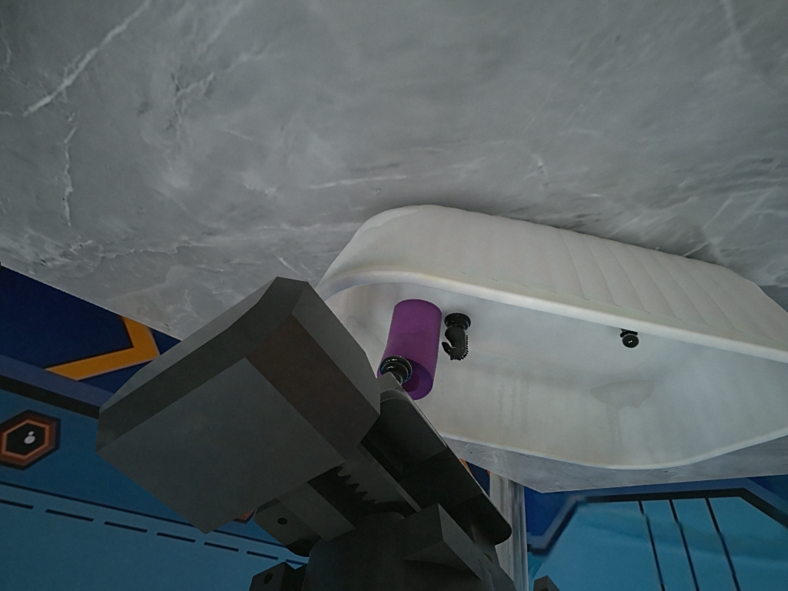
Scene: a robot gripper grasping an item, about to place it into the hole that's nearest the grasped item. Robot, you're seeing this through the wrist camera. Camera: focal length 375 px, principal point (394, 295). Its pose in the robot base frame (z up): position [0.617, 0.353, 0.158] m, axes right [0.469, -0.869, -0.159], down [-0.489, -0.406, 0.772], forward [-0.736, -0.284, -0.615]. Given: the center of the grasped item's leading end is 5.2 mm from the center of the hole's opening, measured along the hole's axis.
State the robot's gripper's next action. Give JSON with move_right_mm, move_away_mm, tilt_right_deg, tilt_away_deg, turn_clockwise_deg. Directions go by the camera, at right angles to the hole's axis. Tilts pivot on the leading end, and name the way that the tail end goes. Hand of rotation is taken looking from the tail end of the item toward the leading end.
{"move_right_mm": 6.6, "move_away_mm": 12.4, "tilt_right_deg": -2, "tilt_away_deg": 3, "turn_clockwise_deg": 0}
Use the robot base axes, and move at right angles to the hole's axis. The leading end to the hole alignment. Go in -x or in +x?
-x
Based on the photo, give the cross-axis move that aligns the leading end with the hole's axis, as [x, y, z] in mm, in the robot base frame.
[-8.5, -10.0, 4.9]
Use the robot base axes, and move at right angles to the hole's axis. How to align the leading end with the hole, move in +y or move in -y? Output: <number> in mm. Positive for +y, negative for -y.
-10.0
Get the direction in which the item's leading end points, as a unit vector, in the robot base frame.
[-0.34, -0.20, -0.92]
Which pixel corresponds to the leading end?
(396, 367)
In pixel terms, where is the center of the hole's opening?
(404, 380)
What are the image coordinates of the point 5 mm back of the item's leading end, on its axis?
(394, 373)
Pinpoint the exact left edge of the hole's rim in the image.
(388, 375)
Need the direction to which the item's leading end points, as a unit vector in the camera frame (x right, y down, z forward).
[0.16, -0.46, 0.87]
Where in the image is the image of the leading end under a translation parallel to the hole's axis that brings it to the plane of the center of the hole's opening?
(397, 361)
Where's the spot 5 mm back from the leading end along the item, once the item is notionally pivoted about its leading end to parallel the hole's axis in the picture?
(394, 373)
